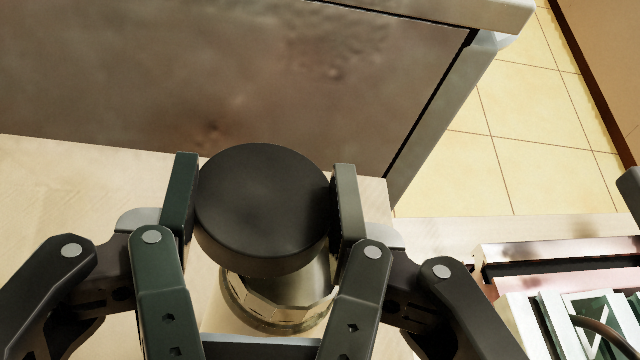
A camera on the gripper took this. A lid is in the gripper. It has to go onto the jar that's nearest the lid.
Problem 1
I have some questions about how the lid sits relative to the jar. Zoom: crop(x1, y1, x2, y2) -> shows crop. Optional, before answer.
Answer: crop(110, 80, 390, 360)
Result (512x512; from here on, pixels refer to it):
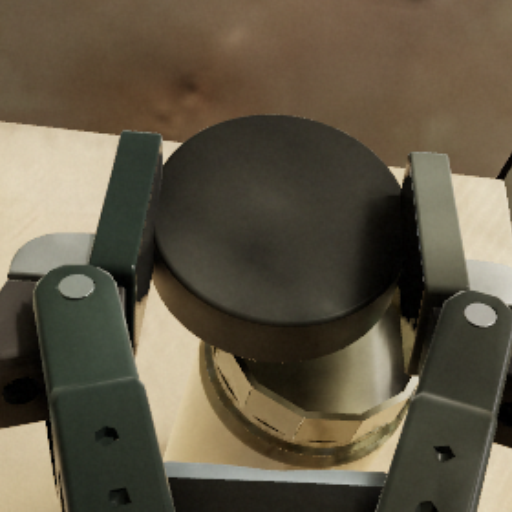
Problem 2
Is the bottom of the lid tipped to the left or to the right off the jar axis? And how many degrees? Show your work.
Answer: Bottom at [275, 252]
10 mm back along its center line: [281, 221]
If it were straight, that would be at [286, 223]
The difference has a component of 4.9 px to the left
At about 5.48 px/mm, that's 4.9 / 5.48 = 0.9 mm
Its tail end leans asin(0.9 / 10) = 5° that way, so its bottom points to the right
Answer: 5° right
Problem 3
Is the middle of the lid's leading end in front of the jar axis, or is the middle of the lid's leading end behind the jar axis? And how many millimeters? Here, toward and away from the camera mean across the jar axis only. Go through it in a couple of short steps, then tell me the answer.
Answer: Bottom at [275, 252], jar at [329, 320]
Gap along the axis ≈ 5.0 mm
Pushed straight on, it lands at [270, 266]
Its miss has a component of 27.4 px away from the viewer
Scale that way ≈ 4.44 px/mm
Offset = 27.4 / 4.44 = 6.2 mm
Answer: 6.2 mm behind
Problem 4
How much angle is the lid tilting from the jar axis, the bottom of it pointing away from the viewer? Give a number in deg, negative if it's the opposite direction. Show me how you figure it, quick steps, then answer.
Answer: If it were straight, the lid would be seen about 34° from end-on
It's seen about 35° from end-on
Its tail end leans 35 - 34 = 1° away from the viewer, so its bottom points toward the viewer
Answer: -1
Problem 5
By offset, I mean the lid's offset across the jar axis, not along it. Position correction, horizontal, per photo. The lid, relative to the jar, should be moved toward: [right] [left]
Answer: Right
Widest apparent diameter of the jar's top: 215 px
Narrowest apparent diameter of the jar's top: 185 px
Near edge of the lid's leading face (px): [229, 355]
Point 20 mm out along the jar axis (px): [355, 266]
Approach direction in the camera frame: [-0.27, 0.57, 0.77]
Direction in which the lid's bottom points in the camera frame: [-0.18, 0.61, 0.77]
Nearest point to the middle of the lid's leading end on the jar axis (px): [335, 307]
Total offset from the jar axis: 15.7 mm
